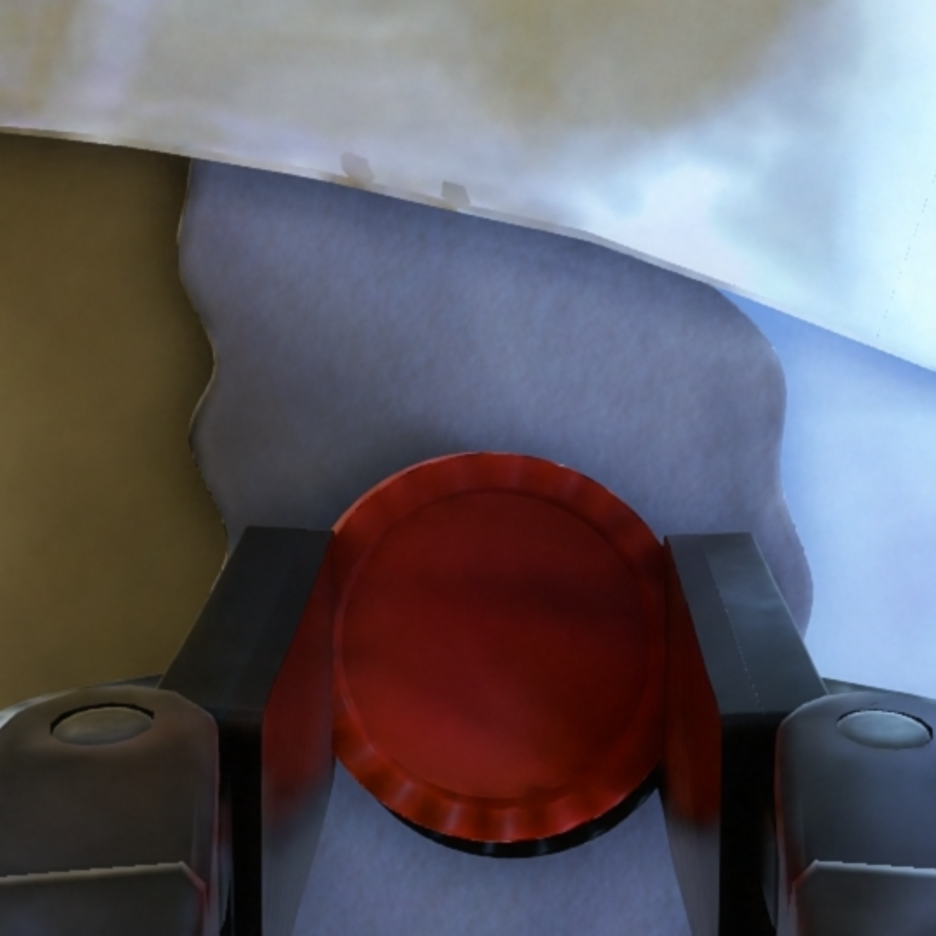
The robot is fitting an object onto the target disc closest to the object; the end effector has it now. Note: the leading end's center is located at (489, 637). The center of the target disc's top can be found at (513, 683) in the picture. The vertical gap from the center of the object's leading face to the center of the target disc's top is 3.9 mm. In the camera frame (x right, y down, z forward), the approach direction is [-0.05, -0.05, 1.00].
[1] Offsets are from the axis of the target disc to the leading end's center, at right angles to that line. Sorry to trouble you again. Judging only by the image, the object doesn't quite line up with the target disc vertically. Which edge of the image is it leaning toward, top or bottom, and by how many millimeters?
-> Top, 5.0 mm

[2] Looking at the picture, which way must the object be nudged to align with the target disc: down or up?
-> Down
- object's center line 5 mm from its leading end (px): (488, 647)
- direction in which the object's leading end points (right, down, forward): [-0.05, 0.04, 1.00]
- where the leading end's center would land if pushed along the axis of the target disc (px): (490, 626)
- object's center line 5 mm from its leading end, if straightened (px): (488, 652)
